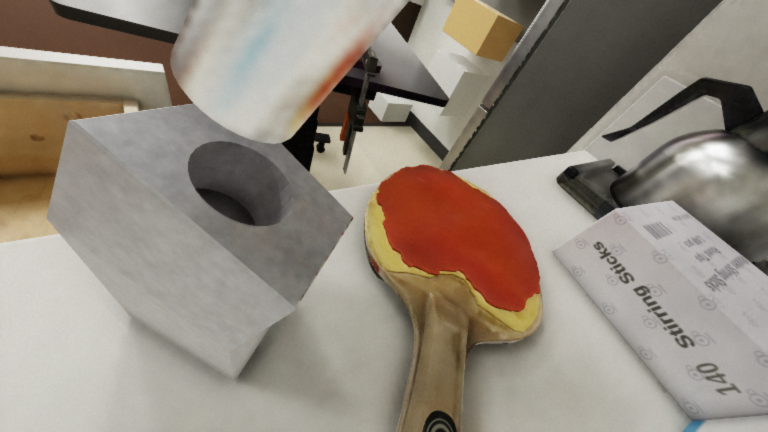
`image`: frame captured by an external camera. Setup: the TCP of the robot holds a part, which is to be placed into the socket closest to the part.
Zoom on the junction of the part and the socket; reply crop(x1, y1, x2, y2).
crop(0, 0, 380, 380)
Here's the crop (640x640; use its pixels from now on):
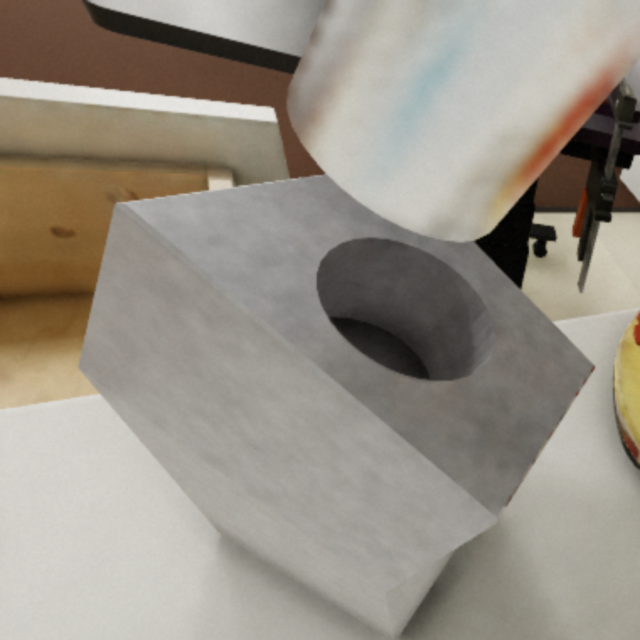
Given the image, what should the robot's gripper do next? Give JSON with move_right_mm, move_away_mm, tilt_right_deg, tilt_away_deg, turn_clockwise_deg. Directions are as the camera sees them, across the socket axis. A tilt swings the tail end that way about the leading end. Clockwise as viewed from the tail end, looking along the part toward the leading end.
{"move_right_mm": 11.9, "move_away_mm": -0.5, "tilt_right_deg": -1, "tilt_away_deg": 0, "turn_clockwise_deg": 0}
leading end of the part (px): (403, 168)
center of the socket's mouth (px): (418, 307)
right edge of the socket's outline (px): (492, 351)
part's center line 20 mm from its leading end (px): (487, 40)
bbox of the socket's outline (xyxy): [316, 238, 494, 381]
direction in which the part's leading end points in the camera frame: [-0.72, 0.51, 0.46]
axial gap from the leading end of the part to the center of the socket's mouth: 19.5 mm
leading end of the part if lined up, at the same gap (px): (481, 229)
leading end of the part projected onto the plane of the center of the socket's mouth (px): (344, 260)
